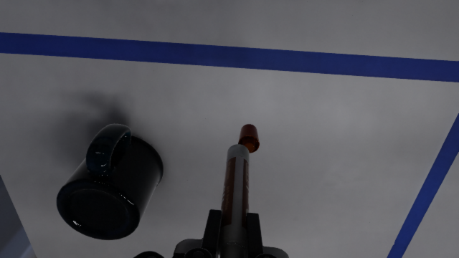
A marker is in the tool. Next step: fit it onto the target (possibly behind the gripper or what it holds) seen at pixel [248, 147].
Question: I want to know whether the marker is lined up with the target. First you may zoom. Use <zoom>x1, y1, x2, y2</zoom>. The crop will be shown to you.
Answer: <zoom>190, 90, 290, 190</zoom>
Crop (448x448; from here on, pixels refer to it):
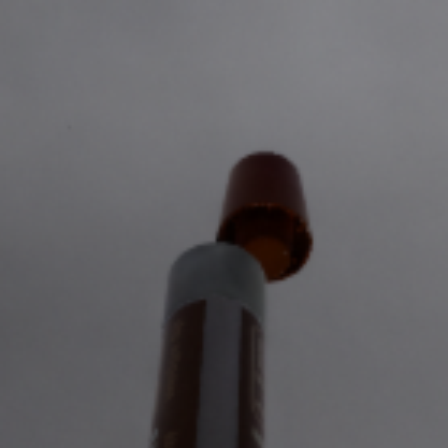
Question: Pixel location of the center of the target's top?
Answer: (264, 259)
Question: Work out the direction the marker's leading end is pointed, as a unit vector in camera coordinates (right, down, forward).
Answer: [0.06, -0.49, 0.87]
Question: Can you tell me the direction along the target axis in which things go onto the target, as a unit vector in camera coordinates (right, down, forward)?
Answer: [0.05, -0.50, 0.87]
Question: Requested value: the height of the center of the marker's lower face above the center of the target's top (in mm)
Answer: 12 mm
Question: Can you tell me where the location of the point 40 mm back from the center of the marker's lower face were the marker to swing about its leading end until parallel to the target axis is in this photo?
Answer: (209, 434)
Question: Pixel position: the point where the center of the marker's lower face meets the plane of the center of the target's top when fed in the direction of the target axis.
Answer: (218, 246)
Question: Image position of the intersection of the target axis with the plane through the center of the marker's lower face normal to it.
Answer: (264, 296)
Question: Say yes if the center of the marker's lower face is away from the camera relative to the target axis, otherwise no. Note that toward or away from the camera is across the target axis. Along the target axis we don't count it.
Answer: No
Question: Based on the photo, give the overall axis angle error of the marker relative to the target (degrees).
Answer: 0.7°
